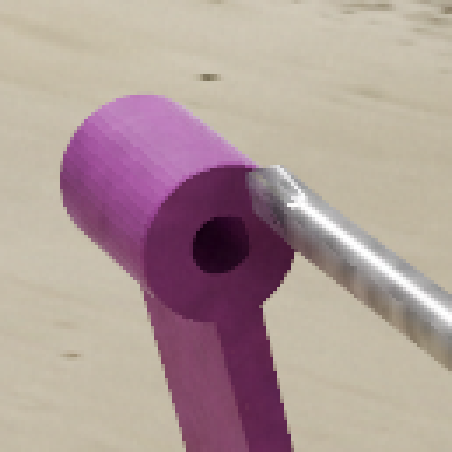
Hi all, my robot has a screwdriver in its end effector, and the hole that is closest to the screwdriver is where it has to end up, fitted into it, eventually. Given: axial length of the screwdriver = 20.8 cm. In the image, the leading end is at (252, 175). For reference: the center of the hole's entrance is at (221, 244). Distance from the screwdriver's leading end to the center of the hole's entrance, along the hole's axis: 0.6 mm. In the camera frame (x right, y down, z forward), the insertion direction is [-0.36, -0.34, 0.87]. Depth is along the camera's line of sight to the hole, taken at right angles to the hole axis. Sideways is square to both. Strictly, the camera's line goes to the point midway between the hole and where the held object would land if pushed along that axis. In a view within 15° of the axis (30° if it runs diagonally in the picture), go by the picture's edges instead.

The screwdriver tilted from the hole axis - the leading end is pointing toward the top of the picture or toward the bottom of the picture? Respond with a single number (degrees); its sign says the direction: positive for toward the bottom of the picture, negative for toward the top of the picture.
0
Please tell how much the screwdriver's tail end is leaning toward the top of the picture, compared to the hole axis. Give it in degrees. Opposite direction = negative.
0
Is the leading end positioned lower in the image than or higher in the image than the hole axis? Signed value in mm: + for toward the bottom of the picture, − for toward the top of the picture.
-7
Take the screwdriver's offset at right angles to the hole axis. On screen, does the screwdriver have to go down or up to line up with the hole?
Down
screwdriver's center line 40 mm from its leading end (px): (423, 307)
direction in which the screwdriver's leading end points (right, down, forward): [-0.36, -0.33, 0.87]
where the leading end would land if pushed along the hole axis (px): (249, 173)
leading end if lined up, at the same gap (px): (224, 246)
